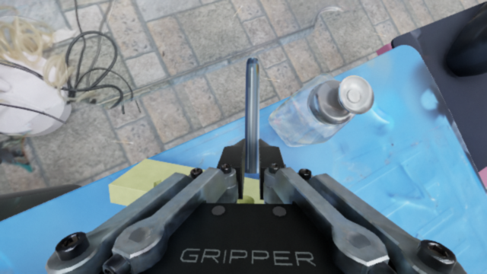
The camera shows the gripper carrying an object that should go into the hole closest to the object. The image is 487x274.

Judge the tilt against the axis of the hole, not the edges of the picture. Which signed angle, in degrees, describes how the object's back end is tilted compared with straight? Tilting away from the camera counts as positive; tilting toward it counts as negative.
+22°
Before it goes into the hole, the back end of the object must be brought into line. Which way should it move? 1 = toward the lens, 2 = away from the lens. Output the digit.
1
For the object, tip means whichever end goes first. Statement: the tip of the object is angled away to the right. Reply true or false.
true
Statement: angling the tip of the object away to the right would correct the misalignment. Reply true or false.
false
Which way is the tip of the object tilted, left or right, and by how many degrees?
Right, 10 degrees
